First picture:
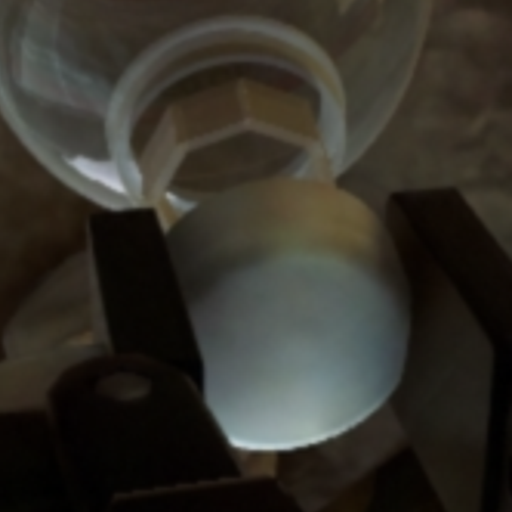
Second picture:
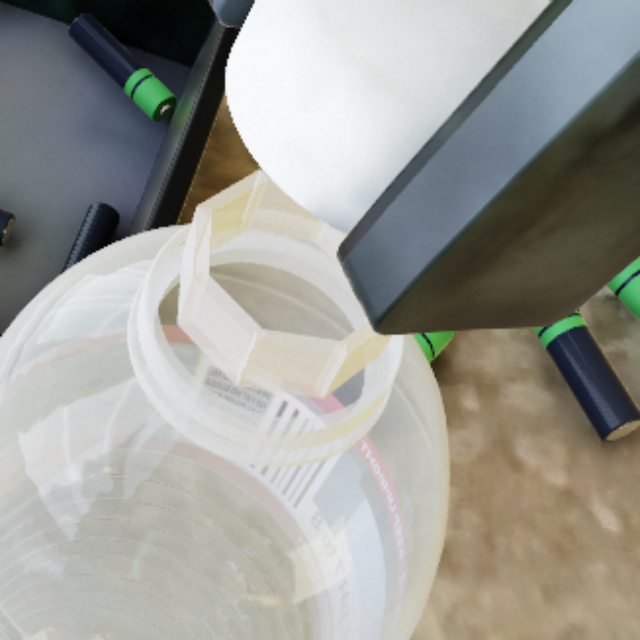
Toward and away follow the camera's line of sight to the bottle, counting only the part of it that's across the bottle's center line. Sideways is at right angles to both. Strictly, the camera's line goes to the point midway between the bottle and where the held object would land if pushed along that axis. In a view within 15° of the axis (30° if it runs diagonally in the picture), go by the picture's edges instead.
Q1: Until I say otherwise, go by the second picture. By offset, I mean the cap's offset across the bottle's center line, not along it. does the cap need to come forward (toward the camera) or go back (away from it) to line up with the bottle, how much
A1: forward, 1.0 mm
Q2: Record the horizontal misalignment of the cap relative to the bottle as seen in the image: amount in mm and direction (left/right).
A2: 1.5 mm right
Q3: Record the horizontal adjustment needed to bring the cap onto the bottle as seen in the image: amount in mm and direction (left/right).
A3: 1.5 mm left
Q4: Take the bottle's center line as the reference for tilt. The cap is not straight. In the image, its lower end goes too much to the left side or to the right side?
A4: left
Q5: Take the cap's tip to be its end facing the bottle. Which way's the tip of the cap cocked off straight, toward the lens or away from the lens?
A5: Toward
